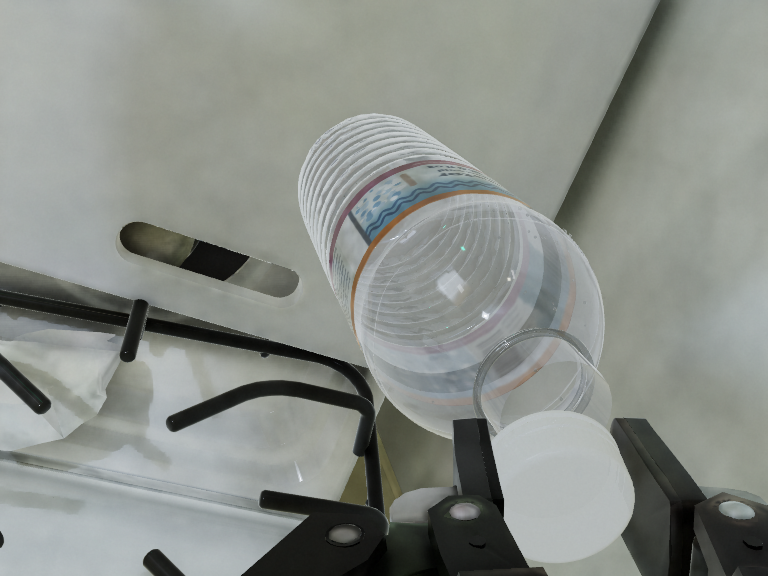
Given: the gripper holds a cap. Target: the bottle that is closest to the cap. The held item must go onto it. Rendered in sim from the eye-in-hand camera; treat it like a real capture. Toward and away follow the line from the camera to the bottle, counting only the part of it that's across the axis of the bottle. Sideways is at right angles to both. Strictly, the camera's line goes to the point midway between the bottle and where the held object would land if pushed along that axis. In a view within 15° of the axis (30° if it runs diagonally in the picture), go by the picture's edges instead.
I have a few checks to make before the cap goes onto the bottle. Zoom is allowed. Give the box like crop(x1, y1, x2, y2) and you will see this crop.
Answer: crop(390, 276, 690, 576)
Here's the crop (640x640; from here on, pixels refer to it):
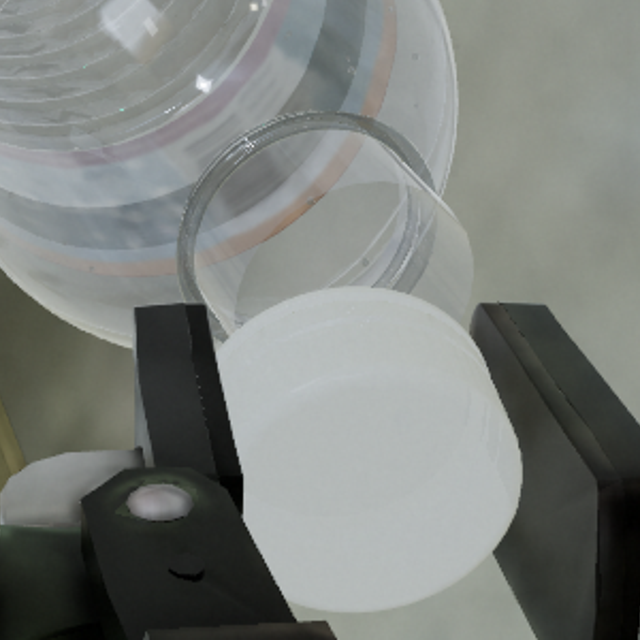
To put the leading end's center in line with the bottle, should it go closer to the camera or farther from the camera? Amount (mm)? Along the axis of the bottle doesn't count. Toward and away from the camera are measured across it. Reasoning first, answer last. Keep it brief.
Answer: Leading end at [340, 413], bottle at [313, 241]
Gap along the axis ≈ 15.5 mm
Pushed straight on, it lands at [279, 327]
Its miss has a component of 49.4 px farther from the camera
Scale that way ≈ 7.85 px/mm
Offset = 49.4 / 7.85 = 6.3 mm
So: closer, 6.3 mm
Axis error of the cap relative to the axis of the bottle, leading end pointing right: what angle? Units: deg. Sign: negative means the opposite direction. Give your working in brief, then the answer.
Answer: Leading end at [340, 413]
10 mm back along its center line: [364, 482]
If it were straight, that would be at [385, 476]
The difference has a component of 20.4 px left
At about 11.1 px/mm, that's 20.4 / 11.1 = 1.8 mm
Its back end leans asin(1.8 / 10) = 10° that way, so its leading end points right
So: 10
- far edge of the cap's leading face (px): [413, 509]
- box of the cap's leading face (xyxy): [191, 285, 489, 531]
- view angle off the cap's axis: 39°
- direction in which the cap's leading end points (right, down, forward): [-0.02, -0.41, 0.91]
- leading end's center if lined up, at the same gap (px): [378, 320]
